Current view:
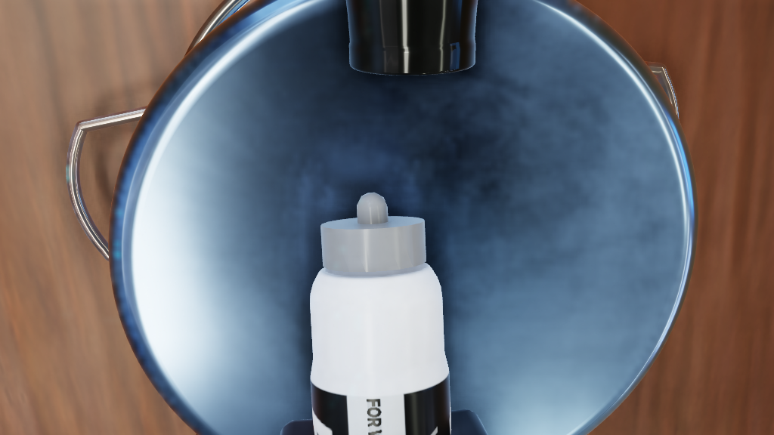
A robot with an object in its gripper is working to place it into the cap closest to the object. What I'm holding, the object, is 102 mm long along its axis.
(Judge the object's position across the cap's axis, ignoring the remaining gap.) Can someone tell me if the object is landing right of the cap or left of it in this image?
It's landing left of it.
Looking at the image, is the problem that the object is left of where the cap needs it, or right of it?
It's left of it.
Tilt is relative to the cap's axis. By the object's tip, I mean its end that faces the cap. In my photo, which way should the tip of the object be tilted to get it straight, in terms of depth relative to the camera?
Toward the camera
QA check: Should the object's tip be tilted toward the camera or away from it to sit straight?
The tip should be tilted 15° toward the camera.
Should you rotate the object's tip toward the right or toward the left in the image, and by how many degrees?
Toward the right, 2°
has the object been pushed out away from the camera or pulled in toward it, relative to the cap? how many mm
pulled in toward the camera, 7 mm
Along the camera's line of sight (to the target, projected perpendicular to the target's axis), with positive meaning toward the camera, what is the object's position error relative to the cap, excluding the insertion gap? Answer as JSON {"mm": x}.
{"mm": 7}
